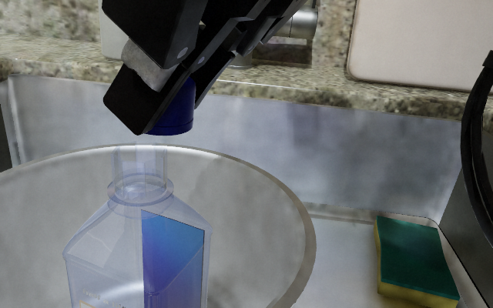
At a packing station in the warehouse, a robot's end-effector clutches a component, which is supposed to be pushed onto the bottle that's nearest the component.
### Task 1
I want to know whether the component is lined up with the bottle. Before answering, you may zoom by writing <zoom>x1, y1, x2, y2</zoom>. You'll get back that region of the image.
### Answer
<zoom>70, 40, 240, 210</zoom>
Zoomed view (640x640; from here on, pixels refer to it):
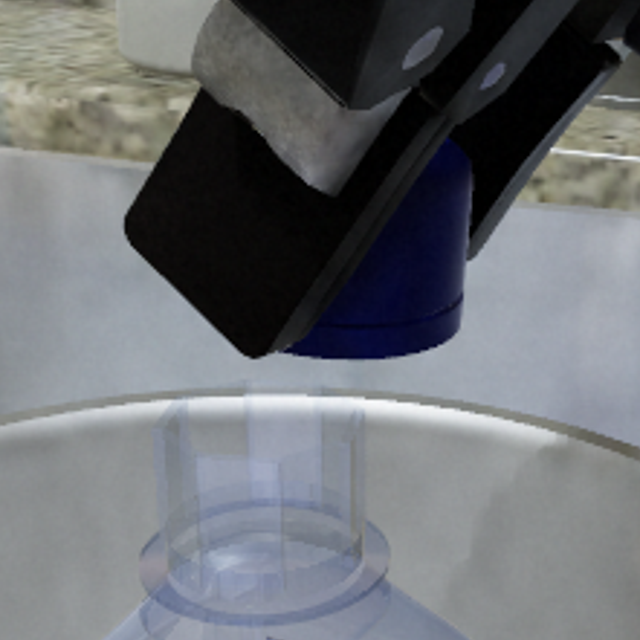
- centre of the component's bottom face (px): [333, 308]
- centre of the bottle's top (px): [261, 417]
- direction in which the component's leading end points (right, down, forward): [-0.15, 0.89, 0.42]
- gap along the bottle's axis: 14.4 mm
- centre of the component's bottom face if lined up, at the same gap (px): [257, 311]

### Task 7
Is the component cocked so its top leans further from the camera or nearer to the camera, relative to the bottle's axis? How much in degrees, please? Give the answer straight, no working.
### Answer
1° nearer
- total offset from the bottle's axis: 9.1 mm
